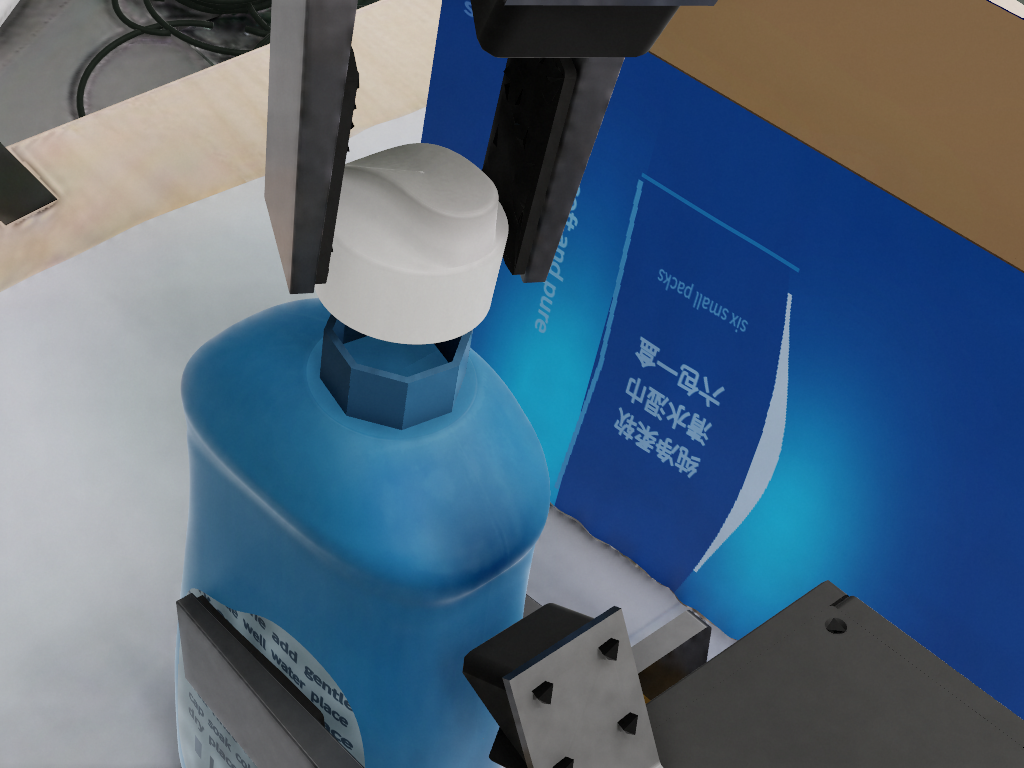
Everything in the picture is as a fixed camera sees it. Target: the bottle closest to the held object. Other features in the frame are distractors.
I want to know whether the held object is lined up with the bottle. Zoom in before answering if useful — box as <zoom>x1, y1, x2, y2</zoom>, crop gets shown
<zoom>190, 90, 590, 490</zoom>
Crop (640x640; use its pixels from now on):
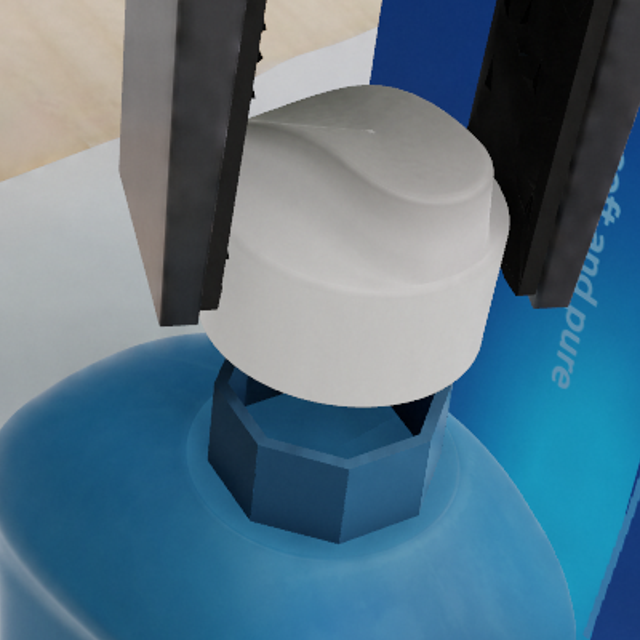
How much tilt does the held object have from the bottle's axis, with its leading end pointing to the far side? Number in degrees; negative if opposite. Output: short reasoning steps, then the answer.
Leading end at (340, 312)
20 mm back along its center line: (365, 164)
If it were straight, that would be at (358, 173)
The difference has a component of 10.4 px to the far side
At about 6.22 px/mm, that's 10.4 / 6.22 = 1.7 mm
Its upper end leans asin(1.7 / 20) = 5° that way, so its leading end points to the near side
Answer: -5
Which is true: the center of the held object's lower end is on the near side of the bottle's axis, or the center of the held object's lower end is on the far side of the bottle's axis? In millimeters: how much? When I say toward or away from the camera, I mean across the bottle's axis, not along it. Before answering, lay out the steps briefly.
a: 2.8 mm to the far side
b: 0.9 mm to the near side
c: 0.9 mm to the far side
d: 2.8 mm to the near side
Leading end at (340, 312), bottle at (334, 380)
Gap along the axis ≈ 7.8 mm
Pushed straight on, it lands at (334, 362)
Its miss has a component of 17.6 px to the far side
Scale that way ≈ 6.31 px/mm
Offset = 17.6 / 6.31 = 2.8 mm
Answer: a
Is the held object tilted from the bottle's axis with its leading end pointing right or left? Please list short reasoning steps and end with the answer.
Leading end at (340, 312)
20 mm back along its center line: (365, 164)
If it were straight, that would be at (358, 173)
The difference has a component of 6.0 px right
At about 9.57 px/mm, that's 6.0 / 9.57 = 0.6 mm
Its upper end leans asin(0.6 / 20) = 2° that way, so its leading end points left
Answer: Left
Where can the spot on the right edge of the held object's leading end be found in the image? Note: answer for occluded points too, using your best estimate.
(482, 334)
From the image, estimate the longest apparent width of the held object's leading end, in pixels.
287
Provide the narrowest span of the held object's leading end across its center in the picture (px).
178
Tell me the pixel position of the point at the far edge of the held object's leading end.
(351, 226)
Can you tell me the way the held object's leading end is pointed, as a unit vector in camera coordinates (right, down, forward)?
[-0.17, 0.74, 0.66]
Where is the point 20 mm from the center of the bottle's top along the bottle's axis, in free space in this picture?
(352, 247)
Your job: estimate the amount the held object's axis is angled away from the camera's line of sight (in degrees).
51
